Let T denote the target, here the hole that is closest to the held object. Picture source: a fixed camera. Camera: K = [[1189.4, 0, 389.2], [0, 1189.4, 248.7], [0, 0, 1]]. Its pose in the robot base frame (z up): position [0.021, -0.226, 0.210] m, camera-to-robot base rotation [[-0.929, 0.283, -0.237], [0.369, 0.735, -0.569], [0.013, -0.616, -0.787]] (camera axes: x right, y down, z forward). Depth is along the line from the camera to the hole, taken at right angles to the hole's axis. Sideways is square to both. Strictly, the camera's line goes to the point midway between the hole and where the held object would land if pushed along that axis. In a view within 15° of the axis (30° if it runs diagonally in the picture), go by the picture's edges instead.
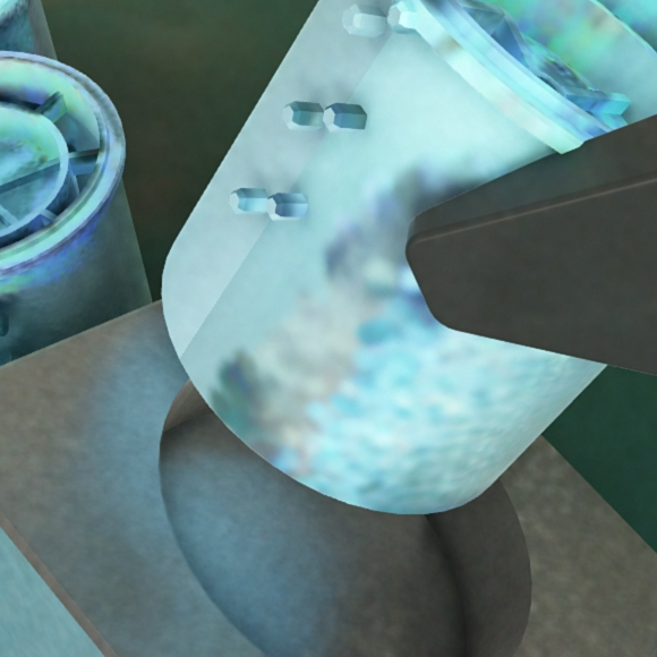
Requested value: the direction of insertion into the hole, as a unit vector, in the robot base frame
[0.52, 0.00, -0.85]

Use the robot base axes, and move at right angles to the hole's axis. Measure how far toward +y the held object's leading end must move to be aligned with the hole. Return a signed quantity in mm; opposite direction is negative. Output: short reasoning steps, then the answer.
Move to the right ≈ 13.9 mm, along [-0.53, 0.79, -0.32]
Move away from the viewer ≈ -8.9 mm, along [-0.67, -0.62, -0.41]
y: 13.9 × 0.79 + -8.9 × -0.62 = 16.5 mm
So: 16.5

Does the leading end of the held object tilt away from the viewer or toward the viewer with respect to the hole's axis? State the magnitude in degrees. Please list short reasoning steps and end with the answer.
Leading end at (344, 346)
50 mm back along its center line: (572, 50)
If it were straight, that would be at (569, 50)
The difference has a component of 1.1 px away from the viewer
At about 3.42 px/mm, that's 1.1 / 3.42 = 0.3 mm
Its rear end leans asin(0.3 / 50) = 0° that way
So: 0°

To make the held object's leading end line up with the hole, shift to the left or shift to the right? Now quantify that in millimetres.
13.9 mm right

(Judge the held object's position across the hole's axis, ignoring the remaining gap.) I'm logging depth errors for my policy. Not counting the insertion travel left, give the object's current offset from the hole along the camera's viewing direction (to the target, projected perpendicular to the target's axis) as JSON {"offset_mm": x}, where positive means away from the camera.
{"offset_mm": 8.9}

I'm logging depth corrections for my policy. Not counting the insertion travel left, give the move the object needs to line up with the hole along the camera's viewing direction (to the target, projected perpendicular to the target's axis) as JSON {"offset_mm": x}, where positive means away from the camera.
{"offset_mm": -8.9}

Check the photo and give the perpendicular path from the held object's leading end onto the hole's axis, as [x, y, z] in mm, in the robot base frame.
[-1.4, 16.4, -0.9]

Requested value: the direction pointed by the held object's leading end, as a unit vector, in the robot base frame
[0.53, 0.00, -0.85]

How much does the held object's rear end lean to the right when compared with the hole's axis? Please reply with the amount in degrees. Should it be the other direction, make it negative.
0
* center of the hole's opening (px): (356, 505)
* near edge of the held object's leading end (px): (248, 451)
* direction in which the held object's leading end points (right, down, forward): [-0.50, 0.67, 0.54]
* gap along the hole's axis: 11.6 mm
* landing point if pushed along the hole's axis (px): (303, 401)
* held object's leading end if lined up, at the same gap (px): (402, 452)
